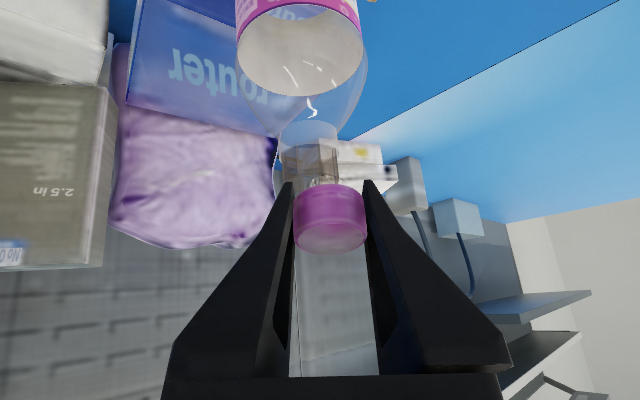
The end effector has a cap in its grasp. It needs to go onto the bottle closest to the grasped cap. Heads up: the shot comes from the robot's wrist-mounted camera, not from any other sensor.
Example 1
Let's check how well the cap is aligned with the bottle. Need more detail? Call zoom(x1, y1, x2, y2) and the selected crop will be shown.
zoom(270, 140, 400, 270)
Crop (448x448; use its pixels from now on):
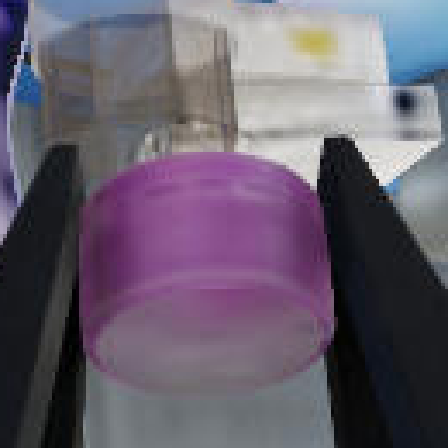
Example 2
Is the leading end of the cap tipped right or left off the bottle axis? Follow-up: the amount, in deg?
2 degrees right
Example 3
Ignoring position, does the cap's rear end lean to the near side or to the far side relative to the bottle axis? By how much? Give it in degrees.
19 degrees to the near side
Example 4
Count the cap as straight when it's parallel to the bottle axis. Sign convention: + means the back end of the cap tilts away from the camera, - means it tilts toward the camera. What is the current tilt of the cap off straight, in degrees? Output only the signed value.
-19
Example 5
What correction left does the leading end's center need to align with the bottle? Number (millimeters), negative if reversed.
6
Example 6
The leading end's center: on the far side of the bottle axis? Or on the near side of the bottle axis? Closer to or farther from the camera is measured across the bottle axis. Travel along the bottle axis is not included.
Far side
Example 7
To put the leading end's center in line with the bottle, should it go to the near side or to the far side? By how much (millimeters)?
3 mm to the near side
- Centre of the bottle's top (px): [142, 148]
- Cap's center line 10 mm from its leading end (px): [205, 294]
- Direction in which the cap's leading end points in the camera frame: [-0.05, -0.82, 0.58]
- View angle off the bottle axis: 71 degrees
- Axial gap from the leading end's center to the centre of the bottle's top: 9 mm
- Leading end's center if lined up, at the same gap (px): [149, 221]
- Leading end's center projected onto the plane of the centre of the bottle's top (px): [193, 152]
